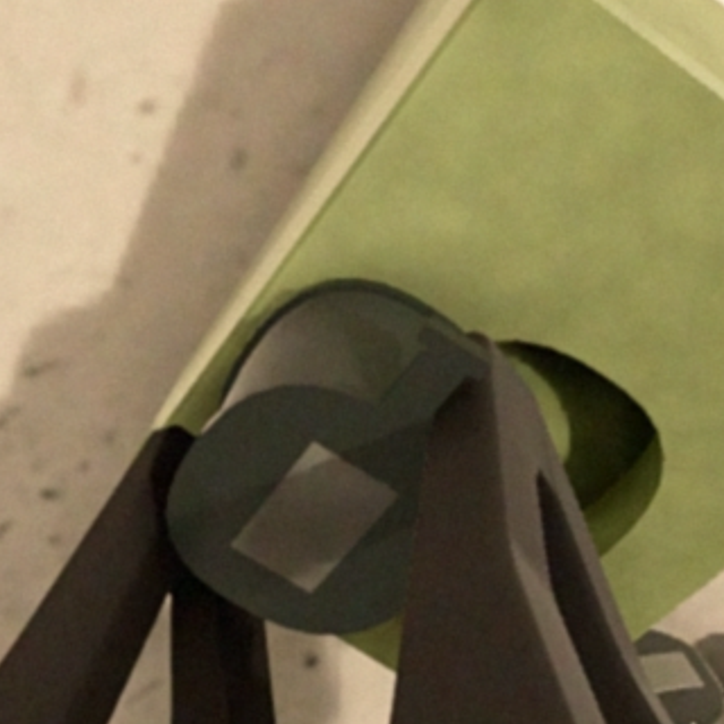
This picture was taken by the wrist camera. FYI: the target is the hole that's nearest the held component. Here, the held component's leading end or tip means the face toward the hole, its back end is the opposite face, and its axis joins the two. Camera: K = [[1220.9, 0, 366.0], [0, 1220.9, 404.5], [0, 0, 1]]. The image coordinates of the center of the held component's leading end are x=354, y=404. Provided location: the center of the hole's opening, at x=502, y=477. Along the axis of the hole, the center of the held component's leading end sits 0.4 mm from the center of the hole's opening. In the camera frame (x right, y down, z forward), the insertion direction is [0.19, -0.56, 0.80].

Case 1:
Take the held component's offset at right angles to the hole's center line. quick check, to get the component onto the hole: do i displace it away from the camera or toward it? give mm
away from the camera, 5.3 mm

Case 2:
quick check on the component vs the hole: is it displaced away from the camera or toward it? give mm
toward the camera, 5.3 mm
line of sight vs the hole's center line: 38°
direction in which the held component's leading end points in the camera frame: [0.21, -0.58, 0.79]
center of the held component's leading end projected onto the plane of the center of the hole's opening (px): x=355, y=402
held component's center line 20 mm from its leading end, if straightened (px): x=315, y=515
